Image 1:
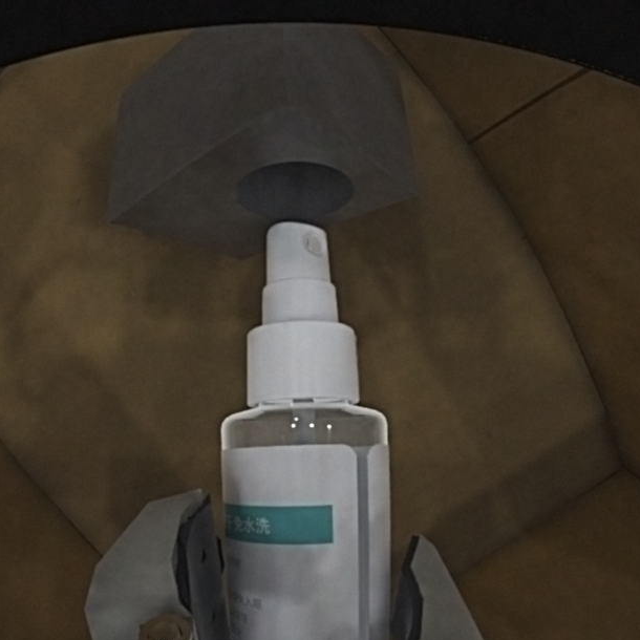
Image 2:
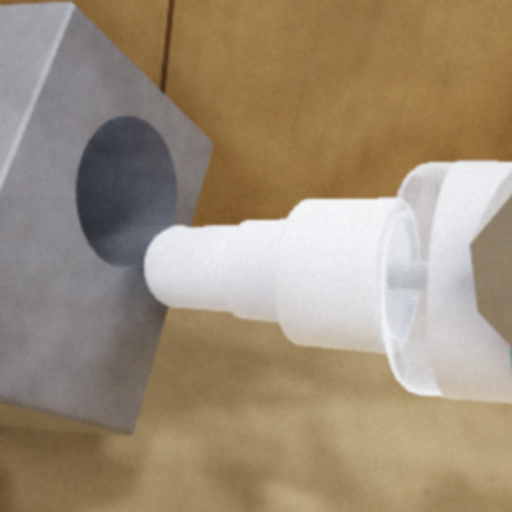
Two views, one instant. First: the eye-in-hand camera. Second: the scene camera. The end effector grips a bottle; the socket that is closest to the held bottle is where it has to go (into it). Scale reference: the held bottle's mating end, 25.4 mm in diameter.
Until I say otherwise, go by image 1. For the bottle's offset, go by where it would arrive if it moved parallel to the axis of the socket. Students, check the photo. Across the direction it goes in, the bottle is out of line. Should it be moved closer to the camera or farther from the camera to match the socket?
Closer
